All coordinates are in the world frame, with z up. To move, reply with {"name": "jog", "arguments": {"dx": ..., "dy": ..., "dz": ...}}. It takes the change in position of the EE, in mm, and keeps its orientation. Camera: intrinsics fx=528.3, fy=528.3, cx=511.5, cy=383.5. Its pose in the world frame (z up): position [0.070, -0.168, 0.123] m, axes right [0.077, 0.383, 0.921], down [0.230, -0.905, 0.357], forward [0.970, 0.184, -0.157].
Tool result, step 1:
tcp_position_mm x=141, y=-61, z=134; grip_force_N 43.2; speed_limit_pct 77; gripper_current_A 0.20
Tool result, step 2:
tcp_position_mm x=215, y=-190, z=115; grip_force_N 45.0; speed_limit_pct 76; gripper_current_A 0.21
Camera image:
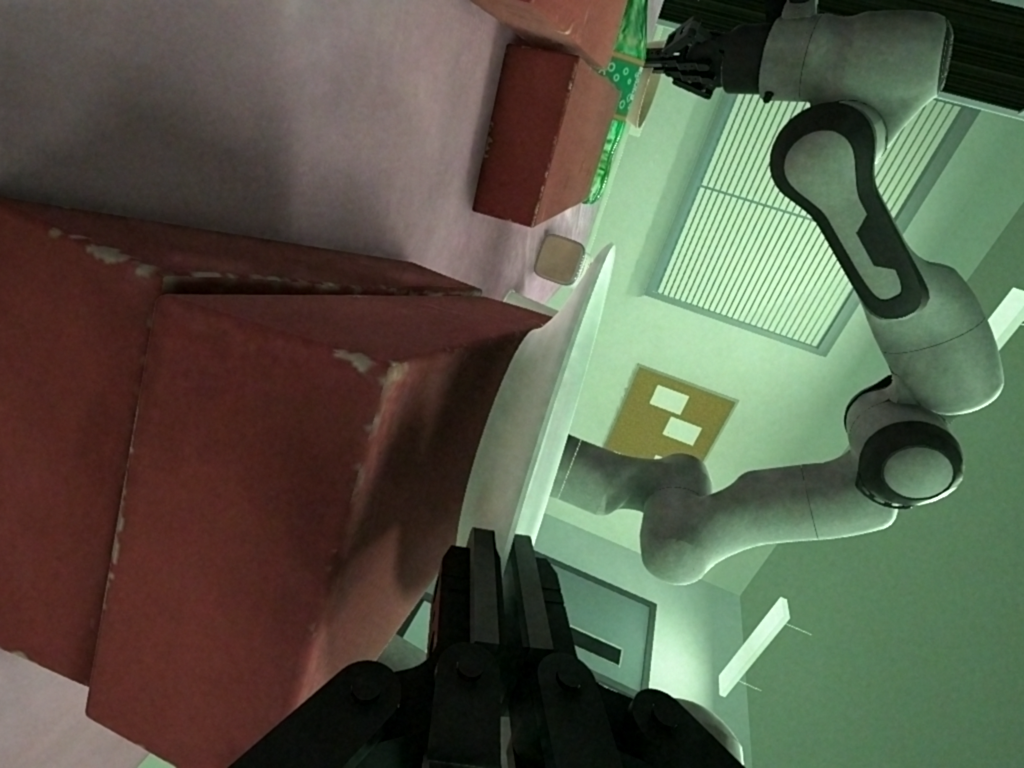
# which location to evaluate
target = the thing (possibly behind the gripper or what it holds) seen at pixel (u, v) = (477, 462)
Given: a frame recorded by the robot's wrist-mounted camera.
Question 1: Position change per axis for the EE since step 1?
x=74, y=-129, z=-19
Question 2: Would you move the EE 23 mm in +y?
{"name": "jog", "arguments": {"dx": 0, "dy": 23, "dz": 0}}
